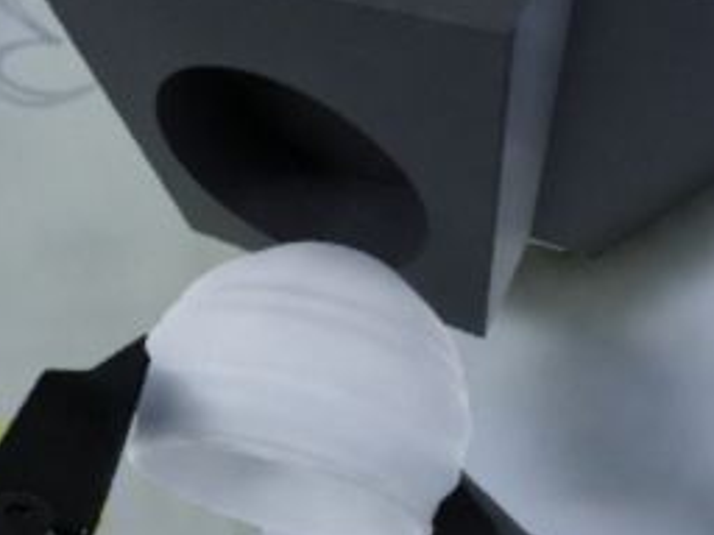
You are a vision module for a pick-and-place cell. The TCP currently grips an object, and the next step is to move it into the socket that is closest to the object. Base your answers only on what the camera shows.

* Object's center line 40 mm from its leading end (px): (283,474)
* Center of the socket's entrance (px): (288,183)
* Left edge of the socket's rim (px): (154,106)
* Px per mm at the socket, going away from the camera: 2.0
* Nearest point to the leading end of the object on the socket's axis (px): (248,249)

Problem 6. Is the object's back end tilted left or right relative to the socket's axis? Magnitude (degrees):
Right, 10°

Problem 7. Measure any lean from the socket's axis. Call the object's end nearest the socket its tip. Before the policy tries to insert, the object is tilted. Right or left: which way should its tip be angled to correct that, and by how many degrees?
Right, 10 degrees
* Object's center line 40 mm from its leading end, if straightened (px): (238,463)
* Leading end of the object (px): (334,285)
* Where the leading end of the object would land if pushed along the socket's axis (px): (372,215)
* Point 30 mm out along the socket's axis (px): (220,295)

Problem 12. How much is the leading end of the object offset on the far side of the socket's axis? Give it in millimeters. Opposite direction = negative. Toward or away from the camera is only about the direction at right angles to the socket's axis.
-6.7

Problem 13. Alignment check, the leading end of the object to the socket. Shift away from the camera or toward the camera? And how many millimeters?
Away, 6.7 mm
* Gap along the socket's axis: 18.3 mm

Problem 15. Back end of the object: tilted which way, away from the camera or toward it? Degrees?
Toward the camera, 11°

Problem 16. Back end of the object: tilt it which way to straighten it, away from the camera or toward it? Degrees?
Away from the camera, 11°
